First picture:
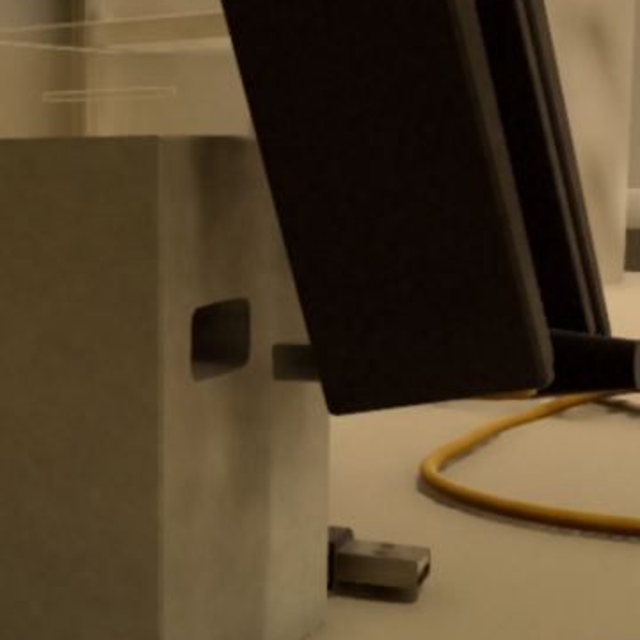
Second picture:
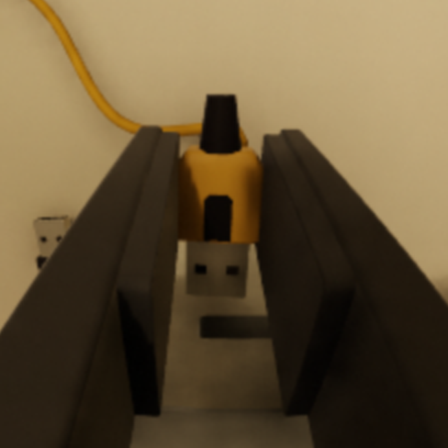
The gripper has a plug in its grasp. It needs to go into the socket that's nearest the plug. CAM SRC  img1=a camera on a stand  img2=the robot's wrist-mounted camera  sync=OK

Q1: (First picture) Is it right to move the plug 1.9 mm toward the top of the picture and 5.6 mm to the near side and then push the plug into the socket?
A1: Not yet. Tilt the plug's rear end 2.7° toward the bottom of the picture and 2.2° to the far side, pivoting on its leading end. Then make that move, and push it straight in.

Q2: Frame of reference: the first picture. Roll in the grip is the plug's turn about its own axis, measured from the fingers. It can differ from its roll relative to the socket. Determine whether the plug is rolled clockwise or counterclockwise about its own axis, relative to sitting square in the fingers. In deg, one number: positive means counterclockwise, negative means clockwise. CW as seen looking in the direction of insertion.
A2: -5.5

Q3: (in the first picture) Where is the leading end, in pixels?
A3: [292, 358]

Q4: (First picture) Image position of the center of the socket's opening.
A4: [221, 338]

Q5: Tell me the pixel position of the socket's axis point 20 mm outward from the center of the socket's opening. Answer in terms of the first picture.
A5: [385, 348]

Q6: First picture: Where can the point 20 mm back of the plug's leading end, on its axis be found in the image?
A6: [457, 361]

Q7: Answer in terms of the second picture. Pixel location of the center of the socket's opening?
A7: [241, 326]

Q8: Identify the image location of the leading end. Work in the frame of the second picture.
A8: [216, 291]

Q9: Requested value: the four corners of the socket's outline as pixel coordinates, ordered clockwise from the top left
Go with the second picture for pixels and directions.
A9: [199, 314], [282, 314], [287, 338], [196, 338]

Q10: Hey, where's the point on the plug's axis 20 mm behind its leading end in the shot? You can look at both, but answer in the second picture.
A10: [219, 198]

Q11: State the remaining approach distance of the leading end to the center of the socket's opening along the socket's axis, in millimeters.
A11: 6.9 mm

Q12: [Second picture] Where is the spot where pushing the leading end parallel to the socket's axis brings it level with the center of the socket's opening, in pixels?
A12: [216, 319]

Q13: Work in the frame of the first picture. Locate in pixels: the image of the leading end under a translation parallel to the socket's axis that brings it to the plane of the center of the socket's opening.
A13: [238, 354]

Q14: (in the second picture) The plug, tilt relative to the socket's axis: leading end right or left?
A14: left

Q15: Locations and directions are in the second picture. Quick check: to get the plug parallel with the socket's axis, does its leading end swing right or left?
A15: right

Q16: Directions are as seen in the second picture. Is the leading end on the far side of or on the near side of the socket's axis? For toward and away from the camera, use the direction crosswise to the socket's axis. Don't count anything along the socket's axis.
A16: far side

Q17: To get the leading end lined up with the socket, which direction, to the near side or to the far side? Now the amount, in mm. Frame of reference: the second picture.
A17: 2.6 mm to the near side
